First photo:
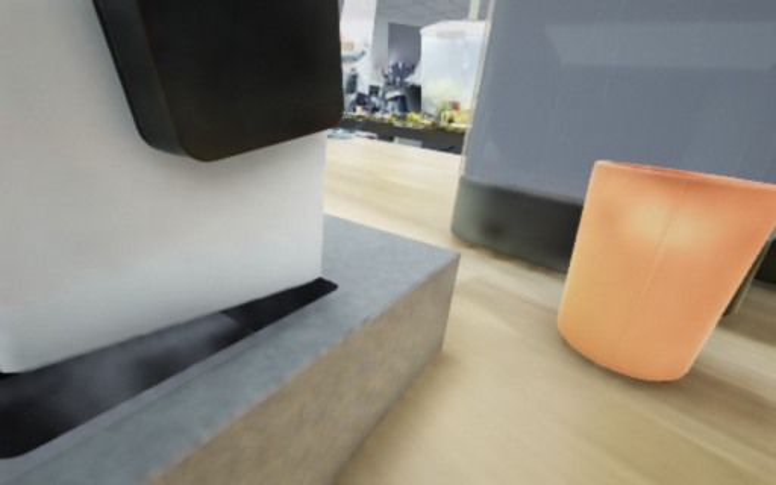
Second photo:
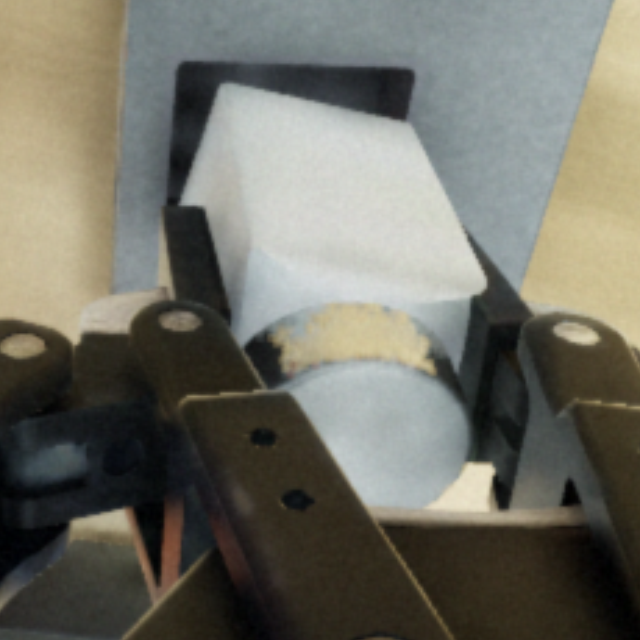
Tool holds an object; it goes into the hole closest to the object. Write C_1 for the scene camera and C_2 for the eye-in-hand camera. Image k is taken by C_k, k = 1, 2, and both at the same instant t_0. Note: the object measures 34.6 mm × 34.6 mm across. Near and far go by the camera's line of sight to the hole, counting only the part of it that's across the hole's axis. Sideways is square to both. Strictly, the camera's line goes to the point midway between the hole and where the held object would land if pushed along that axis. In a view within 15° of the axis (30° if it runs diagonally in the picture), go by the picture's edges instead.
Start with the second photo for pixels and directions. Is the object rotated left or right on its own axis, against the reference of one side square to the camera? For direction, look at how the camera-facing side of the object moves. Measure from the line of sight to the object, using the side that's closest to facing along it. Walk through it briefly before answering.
Across its leading end, its midline runs from (191, 163) to (376, 203)
Square to the camera, that would run from (191, 206) to (382, 159)
So it's rolled about 31° right
Answer: right
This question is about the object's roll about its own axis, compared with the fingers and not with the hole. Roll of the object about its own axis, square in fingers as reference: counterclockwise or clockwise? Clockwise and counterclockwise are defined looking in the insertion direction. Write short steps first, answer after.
Across its leading end, its midline runs from (191, 163) to (376, 203)
Square in the fingers, that would run from (188, 181) to (382, 186)
So it's rolled about 12° clockwise
Answer: clockwise
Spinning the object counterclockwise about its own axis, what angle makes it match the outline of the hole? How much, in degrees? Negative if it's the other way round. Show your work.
Across its leading end, its midline runs from (191, 163) to (376, 203)
Matched to the hole, that would run from (188, 180) to (381, 186)
So it's rolled about 12° clockwise
Answer: 12
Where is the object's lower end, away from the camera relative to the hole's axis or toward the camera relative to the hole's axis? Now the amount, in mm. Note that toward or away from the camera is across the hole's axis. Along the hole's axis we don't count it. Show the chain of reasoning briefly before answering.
The second photo: leading end at (285, 183), hole at (282, 166)
The first photo: leading end at (161, 268), hole at (148, 287)
Let g be the gap along the axis, d the offset away from the second photo's camera, and s the offset to the right in the second photo
s ≈ -0.2 mm
In the second photo it looks 3.1 mm out along the axis: 0.55 g + 0.84 d = 3.1
In the first photo it looks 2.6 mm out along the axis: 0.9 g + 0.29 d + 0.32 s = 2.6
Solving: g = 2.2 mm, d = 2.2 mm
Answer: away, 2.2 mm
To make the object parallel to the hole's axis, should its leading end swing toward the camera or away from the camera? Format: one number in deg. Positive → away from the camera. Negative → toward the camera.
-1
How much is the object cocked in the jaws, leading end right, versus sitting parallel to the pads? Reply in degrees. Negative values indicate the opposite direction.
0
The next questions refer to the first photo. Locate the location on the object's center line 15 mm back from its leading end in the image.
(149, 169)
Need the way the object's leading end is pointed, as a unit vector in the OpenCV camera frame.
[-0.11, 0.93, 0.34]
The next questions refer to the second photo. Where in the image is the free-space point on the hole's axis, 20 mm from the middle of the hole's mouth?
(298, 231)
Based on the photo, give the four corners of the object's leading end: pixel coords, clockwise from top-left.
(220, 77), (413, 121), (342, 277), (165, 241)
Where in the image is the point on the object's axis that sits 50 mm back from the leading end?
(333, 375)
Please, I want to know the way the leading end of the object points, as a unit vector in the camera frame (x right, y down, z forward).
[0.02, -0.54, 0.84]
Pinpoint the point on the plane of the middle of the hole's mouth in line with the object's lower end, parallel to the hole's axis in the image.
(283, 177)
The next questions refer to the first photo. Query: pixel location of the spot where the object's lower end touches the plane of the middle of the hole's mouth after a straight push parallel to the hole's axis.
(163, 281)
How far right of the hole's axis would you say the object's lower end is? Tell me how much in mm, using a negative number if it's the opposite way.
1.9
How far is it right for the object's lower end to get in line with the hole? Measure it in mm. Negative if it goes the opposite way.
-1.9
